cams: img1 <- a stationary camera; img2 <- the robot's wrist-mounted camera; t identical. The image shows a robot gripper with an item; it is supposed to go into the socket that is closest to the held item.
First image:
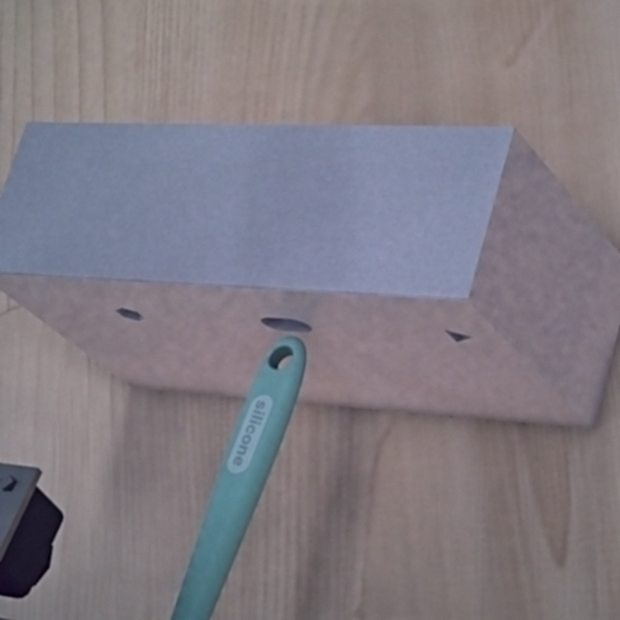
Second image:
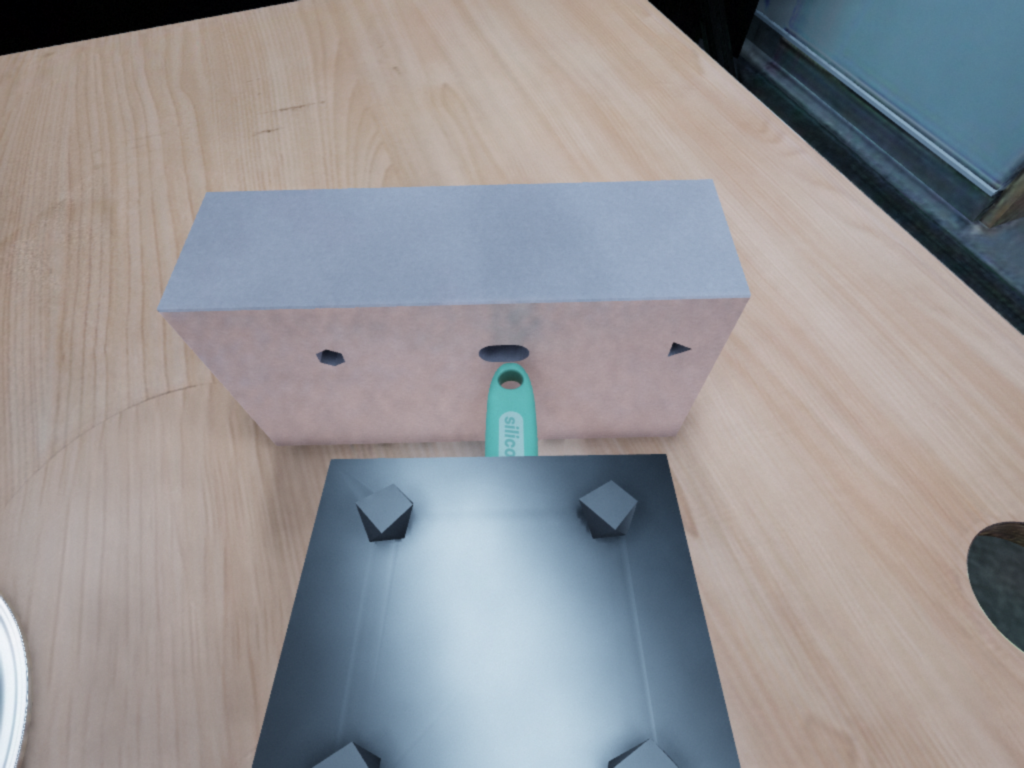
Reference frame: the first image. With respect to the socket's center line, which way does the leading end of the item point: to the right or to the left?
right
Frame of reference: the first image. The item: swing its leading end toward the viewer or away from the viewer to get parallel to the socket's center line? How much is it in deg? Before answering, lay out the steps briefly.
Leading end at (294, 337)
50 mm back along its center line: (235, 498)
If it were straight, that would be at (244, 505)
The difference has a component of 3.4 px toward the viewer
At about 0.9 px/mm, that's 3.4 / 0.9 = 3.8 mm
Its back end leans asin(3.8 / 50) = 4° that way, so its leading end points away from the viewer
Answer: toward, 4 degrees
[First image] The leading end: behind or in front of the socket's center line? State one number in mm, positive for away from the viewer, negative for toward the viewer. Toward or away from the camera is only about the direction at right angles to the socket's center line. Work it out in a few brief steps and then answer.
The first image: leading end at (294, 337), socket at (286, 324)
The second image: leading end at (510, 365), socket at (504, 353)
Let g be the gap along the axis, d the offset away from the first image's camera, and s the offset to the right in the first image
s ≈ 3.2 mm
In the first image it looks 2.8 mm out along the axis: 0.95 g + 0.32 d = 2.8
In the second image it looks 2.0 mm across the axis (right is positive): -0.56 d + 0.83 s = 2.0
Solving: g = 2.6 mm, d = 1.2 mm
Answer: 1.2
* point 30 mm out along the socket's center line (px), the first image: (256, 424)
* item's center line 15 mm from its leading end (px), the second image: (511, 403)
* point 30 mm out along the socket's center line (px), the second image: (505, 439)
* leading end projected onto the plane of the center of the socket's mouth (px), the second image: (510, 358)
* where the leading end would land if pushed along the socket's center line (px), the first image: (297, 329)
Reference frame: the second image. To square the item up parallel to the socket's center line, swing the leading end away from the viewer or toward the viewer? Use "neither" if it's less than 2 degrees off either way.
toward
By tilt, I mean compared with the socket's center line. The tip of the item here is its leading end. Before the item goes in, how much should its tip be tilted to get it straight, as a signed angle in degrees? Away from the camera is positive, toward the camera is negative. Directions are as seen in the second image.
-6°
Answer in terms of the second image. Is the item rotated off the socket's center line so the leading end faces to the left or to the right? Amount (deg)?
0 degrees
